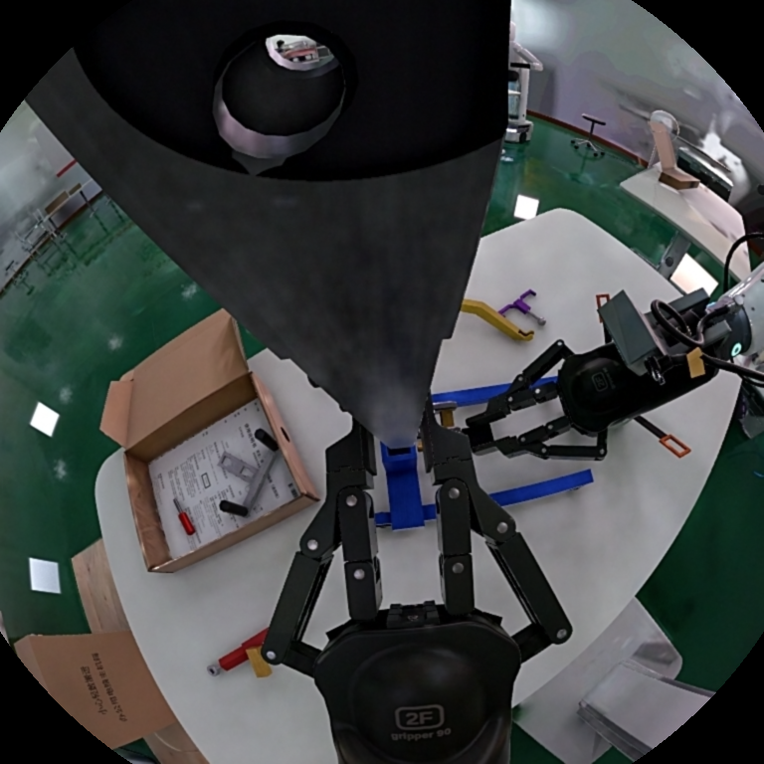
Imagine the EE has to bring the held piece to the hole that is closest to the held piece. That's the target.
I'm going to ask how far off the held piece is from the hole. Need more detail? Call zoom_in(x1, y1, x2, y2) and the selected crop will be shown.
zoom_in(340, 370, 470, 500)
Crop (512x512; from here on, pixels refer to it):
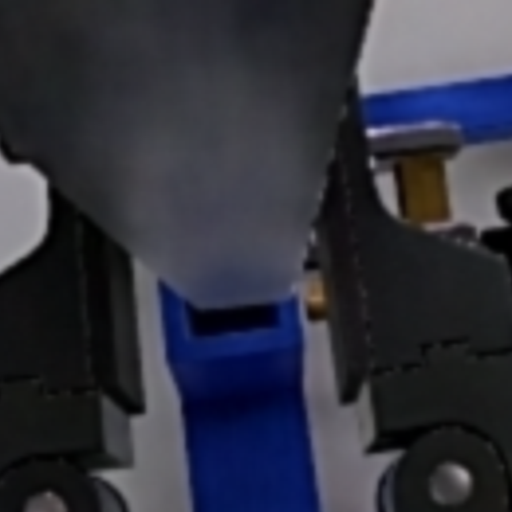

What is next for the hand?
Tilt the held piece's tail end 14° away from the camera, pivoting on its lower end. Move the held piece 3 mm left and 5 mm away from the camera. Then push it straight in.

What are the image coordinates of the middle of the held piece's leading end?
[239, 258]

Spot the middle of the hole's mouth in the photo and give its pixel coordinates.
[227, 290]

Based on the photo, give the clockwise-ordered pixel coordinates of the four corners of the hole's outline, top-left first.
[177, 254], [266, 242], [279, 327], [187, 339]

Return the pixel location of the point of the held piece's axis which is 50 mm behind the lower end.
[231, 230]

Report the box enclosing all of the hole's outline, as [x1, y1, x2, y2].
[177, 242, 279, 339]

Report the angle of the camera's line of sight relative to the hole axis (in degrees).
18°

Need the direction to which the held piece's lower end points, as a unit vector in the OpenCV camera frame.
[0.08, 0.26, 0.96]

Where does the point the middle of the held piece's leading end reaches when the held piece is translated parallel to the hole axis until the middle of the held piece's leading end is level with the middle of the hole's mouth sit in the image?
[244, 308]
